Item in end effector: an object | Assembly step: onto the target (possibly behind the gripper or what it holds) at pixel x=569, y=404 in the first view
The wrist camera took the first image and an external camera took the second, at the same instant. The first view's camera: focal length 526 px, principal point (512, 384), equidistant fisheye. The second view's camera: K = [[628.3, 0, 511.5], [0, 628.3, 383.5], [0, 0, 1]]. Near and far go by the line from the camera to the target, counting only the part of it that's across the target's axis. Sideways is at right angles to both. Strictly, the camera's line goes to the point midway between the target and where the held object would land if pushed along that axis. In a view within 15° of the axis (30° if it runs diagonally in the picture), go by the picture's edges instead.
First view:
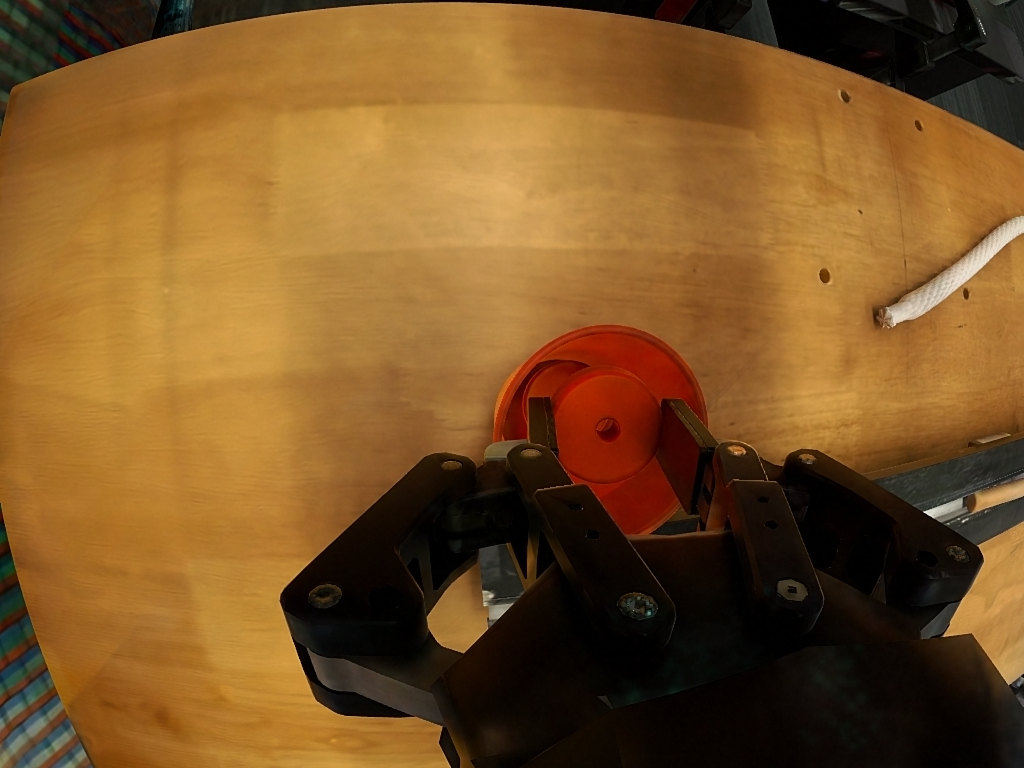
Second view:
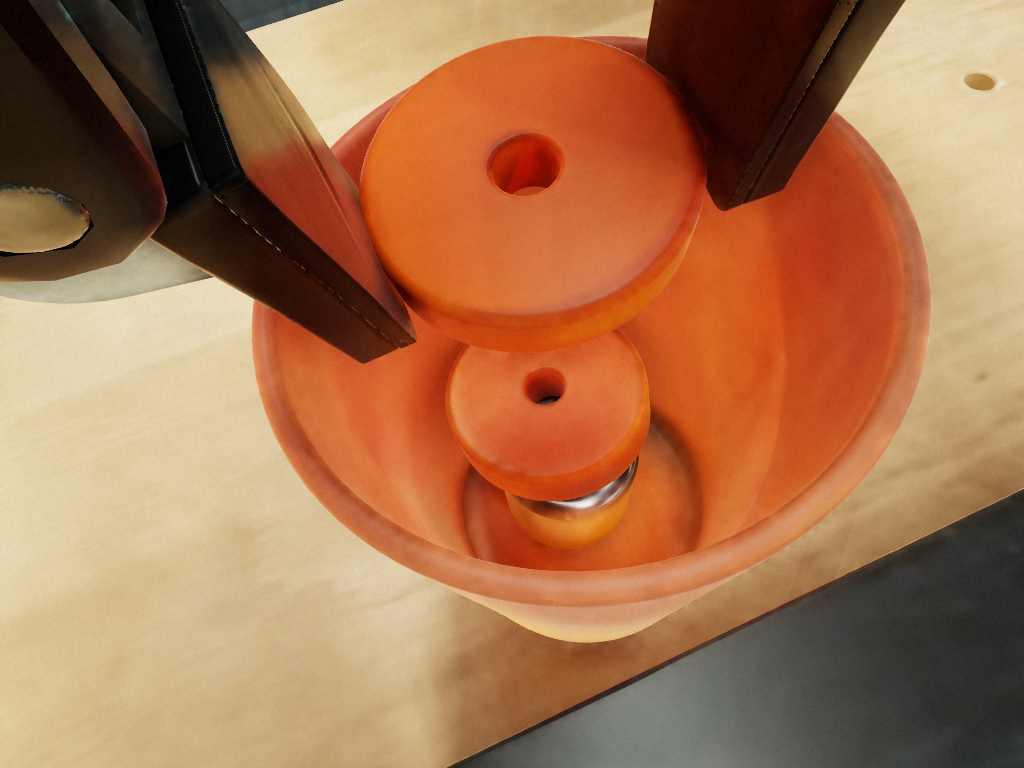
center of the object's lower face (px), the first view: (601, 420)
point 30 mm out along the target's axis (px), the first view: (588, 413)
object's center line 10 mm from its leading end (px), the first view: (607, 428)
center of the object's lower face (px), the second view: (532, 214)
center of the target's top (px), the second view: (545, 385)
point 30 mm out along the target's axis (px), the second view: (533, 285)
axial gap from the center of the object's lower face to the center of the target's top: 44 mm
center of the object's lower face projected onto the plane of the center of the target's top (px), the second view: (549, 386)
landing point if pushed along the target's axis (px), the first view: (570, 405)
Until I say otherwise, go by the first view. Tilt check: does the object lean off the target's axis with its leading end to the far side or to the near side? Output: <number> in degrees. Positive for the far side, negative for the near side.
3
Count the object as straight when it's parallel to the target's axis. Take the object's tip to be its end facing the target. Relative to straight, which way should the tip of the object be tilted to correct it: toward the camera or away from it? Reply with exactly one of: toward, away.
toward
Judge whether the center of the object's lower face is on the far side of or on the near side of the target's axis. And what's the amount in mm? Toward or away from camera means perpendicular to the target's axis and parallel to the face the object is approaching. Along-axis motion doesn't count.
far side, 1 mm
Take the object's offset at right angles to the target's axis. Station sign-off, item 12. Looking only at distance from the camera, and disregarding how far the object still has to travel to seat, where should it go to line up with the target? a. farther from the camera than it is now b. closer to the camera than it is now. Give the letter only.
b
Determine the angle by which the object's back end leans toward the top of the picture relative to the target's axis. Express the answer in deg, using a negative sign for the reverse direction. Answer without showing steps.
-8
